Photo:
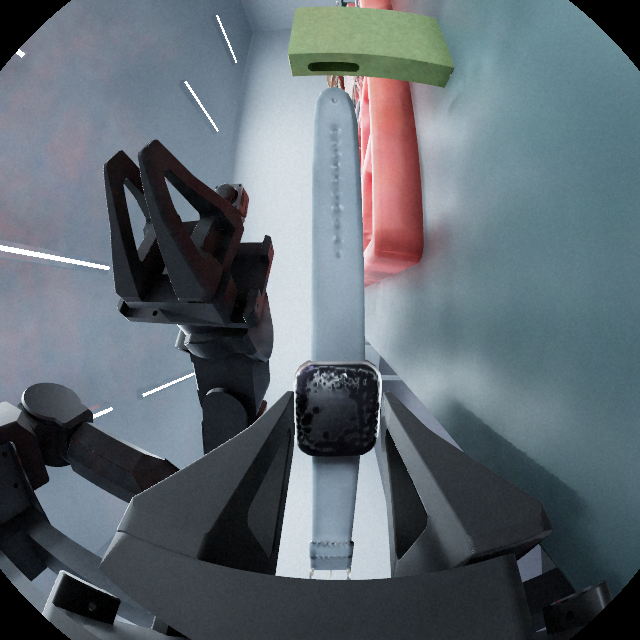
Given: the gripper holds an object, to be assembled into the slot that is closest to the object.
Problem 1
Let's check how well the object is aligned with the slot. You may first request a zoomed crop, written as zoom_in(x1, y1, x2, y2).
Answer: zoom_in(260, 20, 430, 190)
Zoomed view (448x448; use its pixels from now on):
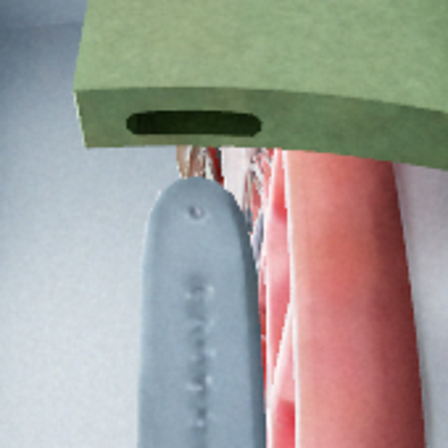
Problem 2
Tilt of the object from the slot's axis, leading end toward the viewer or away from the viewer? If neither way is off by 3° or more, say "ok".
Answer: ok
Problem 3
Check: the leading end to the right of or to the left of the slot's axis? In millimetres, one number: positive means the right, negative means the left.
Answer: +0.5
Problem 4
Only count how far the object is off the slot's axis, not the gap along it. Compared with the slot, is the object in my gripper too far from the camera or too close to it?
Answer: It's too far from the camera.
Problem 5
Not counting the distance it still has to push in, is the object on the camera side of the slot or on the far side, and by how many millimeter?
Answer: On the far side, 11.2 mm.
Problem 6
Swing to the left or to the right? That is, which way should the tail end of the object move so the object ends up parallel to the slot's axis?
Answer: left
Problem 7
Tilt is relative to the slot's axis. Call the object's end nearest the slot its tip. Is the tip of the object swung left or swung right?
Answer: It's swung left.
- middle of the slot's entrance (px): [193, 122]
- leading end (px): [195, 180]
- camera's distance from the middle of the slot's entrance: 15.3 cm
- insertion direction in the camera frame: [0.03, -1.00, -0.04]
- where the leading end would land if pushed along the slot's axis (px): [195, 161]
